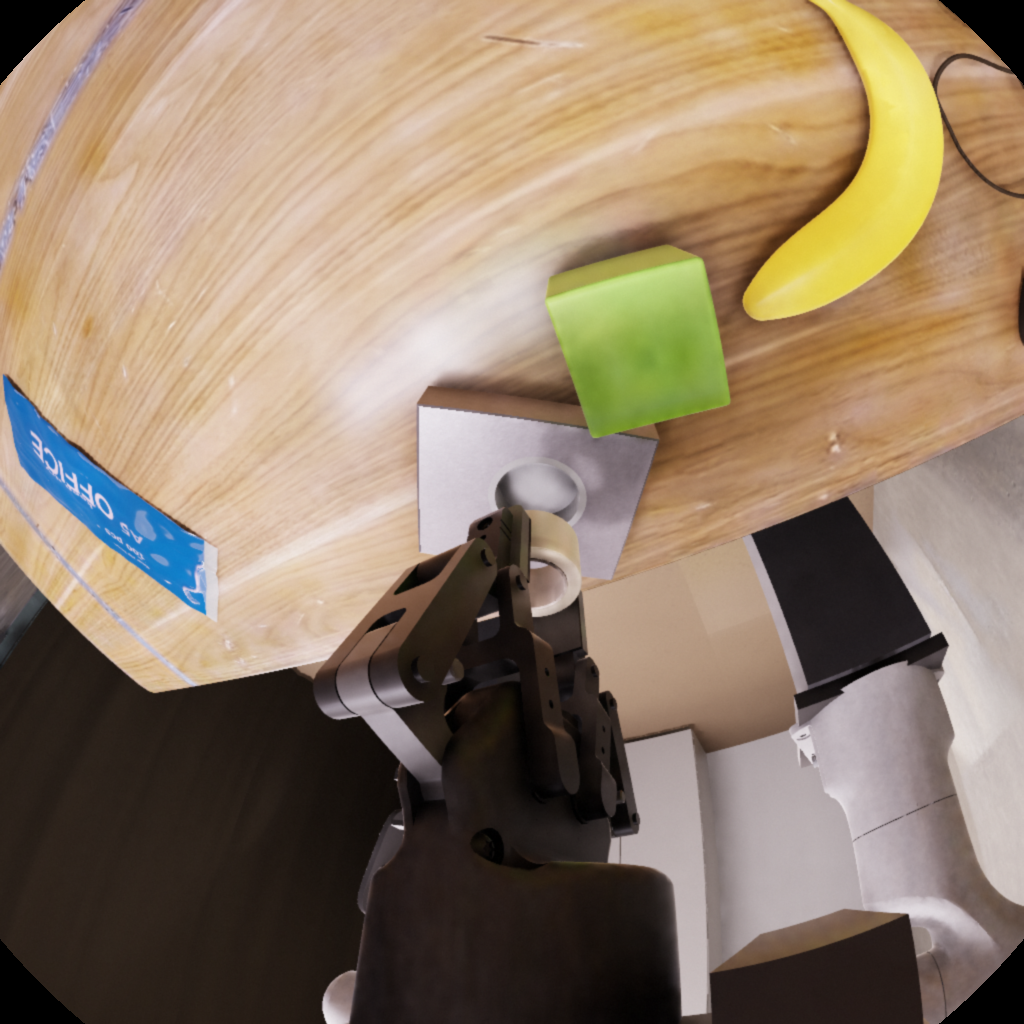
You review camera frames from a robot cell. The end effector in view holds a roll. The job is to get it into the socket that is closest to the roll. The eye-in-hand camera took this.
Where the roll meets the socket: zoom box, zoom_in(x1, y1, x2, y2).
zoom_in(430, 440, 650, 660)
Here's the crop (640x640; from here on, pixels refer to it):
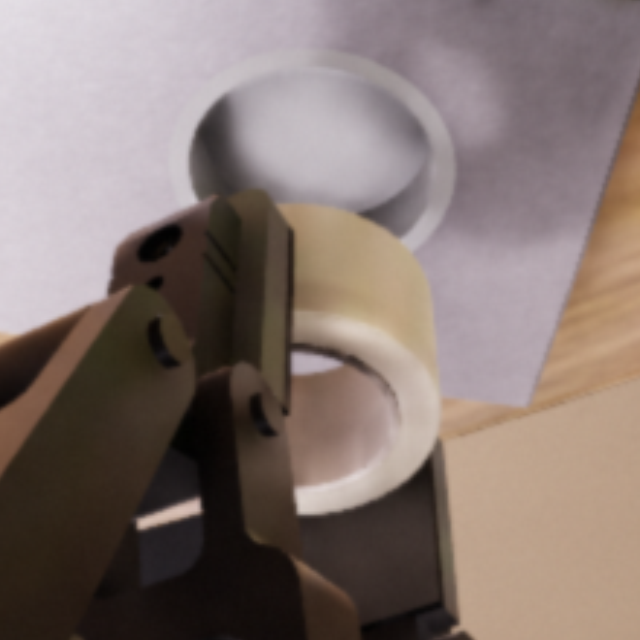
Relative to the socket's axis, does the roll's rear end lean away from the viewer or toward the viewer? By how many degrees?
toward, 1°
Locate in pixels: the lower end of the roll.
(296, 309)
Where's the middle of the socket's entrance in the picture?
(311, 172)
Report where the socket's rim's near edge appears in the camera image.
(321, 67)
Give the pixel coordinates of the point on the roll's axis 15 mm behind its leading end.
(294, 381)
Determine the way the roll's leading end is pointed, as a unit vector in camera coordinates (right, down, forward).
[0.05, -0.61, 0.79]
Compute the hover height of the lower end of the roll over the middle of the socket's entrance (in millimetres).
33.4 mm
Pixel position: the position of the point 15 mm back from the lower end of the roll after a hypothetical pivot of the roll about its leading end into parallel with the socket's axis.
(289, 382)
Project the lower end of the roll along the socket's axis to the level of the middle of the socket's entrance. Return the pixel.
(309, 174)
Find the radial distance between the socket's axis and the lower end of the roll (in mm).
0.7 mm
